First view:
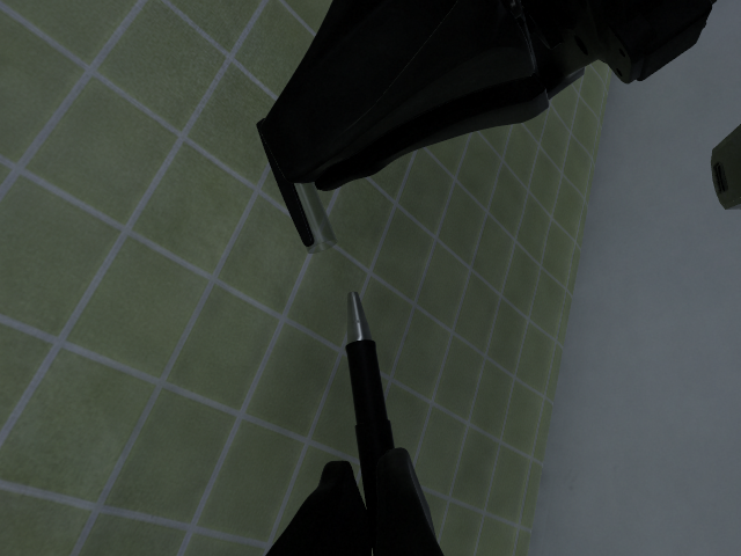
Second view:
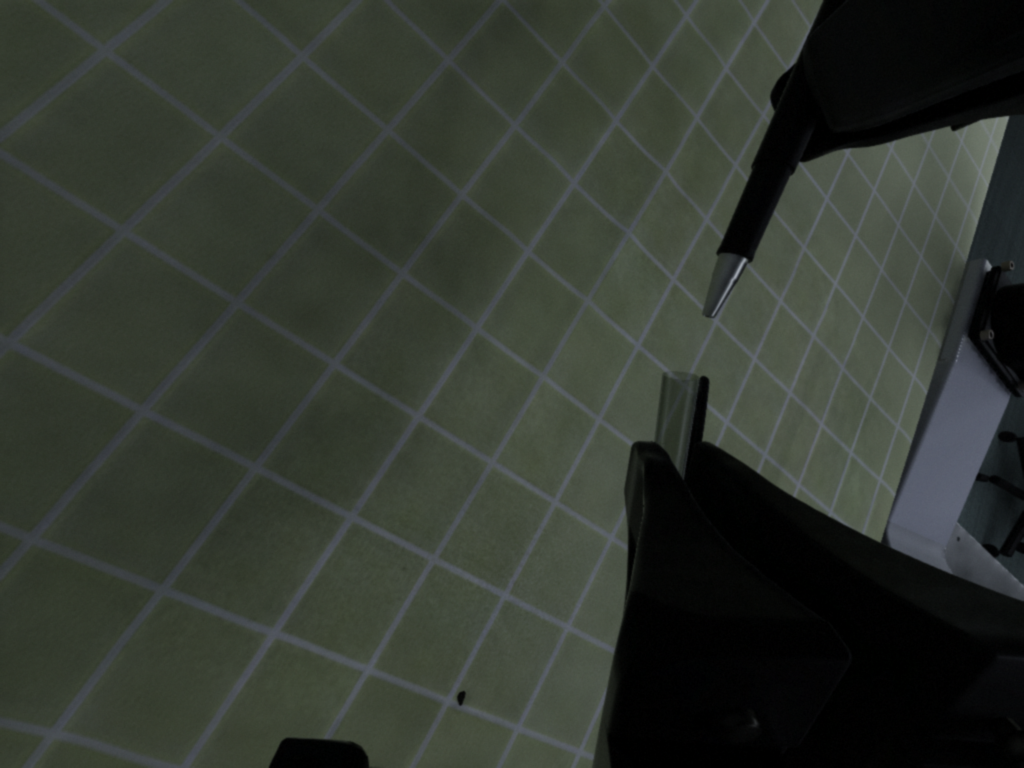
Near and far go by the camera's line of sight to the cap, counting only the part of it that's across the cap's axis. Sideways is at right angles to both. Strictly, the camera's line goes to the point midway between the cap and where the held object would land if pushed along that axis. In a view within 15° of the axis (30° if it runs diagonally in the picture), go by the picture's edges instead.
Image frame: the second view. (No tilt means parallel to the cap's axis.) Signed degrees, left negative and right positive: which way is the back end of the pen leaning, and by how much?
+14°
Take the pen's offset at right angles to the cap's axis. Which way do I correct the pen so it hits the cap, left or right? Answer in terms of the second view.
left
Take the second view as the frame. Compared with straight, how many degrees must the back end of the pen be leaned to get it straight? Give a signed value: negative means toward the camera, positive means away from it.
-12°
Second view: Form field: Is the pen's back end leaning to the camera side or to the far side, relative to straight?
The back end leans 12° to the far side.
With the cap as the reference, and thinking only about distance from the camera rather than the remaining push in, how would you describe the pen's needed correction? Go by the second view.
Further from the camera
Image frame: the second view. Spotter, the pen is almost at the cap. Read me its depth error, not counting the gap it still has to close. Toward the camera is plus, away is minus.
+3.3 mm
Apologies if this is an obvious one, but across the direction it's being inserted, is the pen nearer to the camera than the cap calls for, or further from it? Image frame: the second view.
nearer
